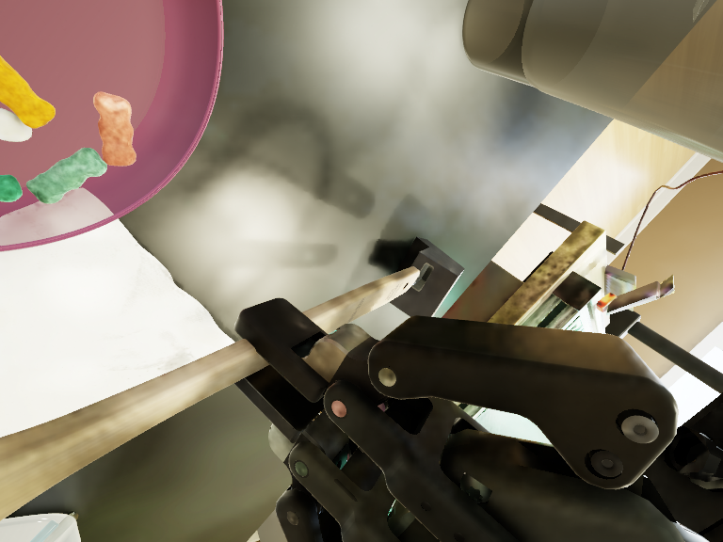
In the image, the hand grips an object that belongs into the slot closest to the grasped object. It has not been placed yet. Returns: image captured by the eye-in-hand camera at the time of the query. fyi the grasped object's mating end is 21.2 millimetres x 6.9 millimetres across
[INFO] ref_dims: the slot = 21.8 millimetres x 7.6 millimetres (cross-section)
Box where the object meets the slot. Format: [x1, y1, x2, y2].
[350, 230, 450, 330]
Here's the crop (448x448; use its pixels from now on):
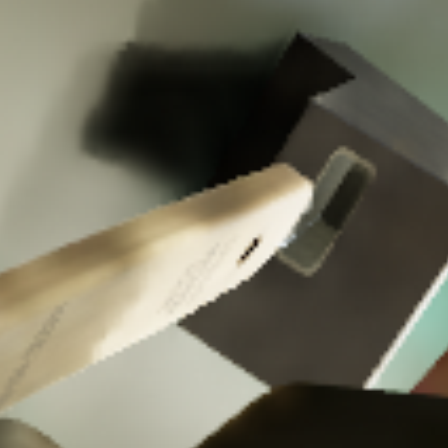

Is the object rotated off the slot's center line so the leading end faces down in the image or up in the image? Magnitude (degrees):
1° down

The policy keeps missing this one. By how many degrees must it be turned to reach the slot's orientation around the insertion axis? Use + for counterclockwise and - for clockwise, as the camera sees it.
3°

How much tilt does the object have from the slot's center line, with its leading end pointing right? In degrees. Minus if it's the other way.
4

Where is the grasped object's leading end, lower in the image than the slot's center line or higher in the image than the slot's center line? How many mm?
3.6 mm higher

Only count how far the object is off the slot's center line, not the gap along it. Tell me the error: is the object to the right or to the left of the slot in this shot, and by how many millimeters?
To the left, 2.7 millimeters

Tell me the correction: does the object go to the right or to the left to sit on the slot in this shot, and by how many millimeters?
To the right, 2.7 millimeters
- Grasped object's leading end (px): (278, 213)
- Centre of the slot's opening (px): (325, 212)
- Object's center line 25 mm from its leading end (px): (221, 242)
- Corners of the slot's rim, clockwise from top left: (337, 150), (375, 173), (312, 273), (276, 250)
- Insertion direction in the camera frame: [0.41, -0.17, 0.89]
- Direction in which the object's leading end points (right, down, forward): [0.47, -0.16, 0.87]
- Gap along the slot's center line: 21.0 mm
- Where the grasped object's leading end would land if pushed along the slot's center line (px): (310, 191)
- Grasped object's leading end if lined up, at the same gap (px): (293, 236)
